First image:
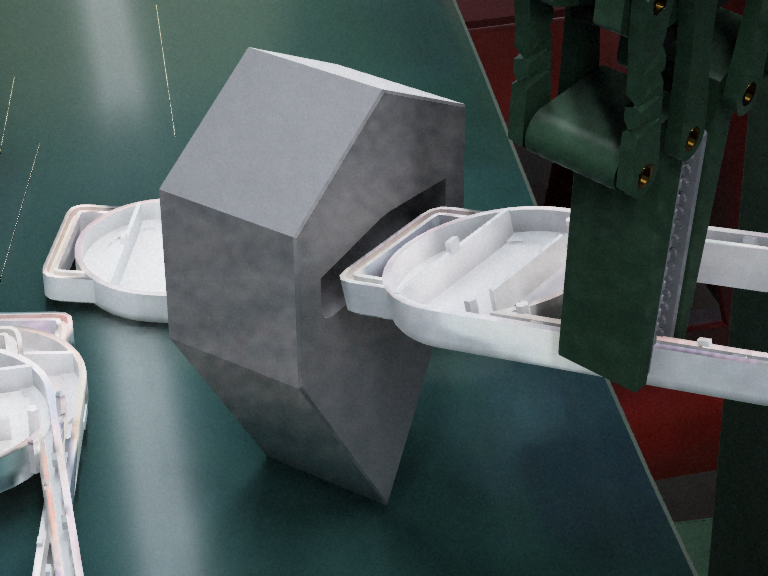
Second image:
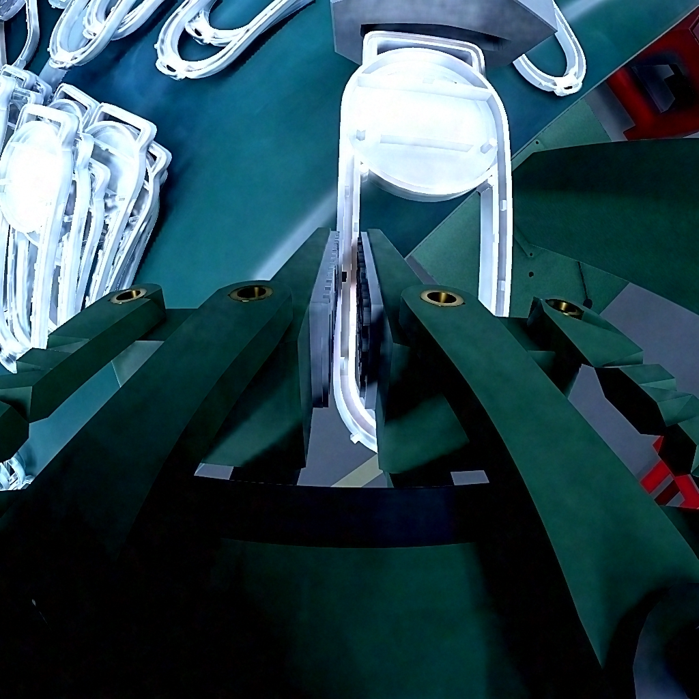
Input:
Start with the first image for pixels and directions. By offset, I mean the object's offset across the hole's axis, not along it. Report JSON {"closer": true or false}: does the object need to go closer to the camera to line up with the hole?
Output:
{"closer": false}
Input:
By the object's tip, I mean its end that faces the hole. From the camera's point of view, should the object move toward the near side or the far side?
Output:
Toward the far side.
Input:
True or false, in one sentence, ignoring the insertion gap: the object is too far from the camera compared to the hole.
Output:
False, it is not too far from the camera.
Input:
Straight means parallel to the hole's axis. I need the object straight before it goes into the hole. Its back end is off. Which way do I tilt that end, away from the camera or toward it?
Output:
Away from the camera.
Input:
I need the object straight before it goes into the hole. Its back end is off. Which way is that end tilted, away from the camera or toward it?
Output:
Toward the camera.
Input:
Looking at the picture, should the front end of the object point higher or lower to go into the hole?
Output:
higher
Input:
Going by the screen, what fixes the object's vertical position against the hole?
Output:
Bring it higher
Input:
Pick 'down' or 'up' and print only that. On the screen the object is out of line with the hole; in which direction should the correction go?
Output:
up
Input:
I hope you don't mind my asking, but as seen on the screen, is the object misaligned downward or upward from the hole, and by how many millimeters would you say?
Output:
Downward, 3.5 mm
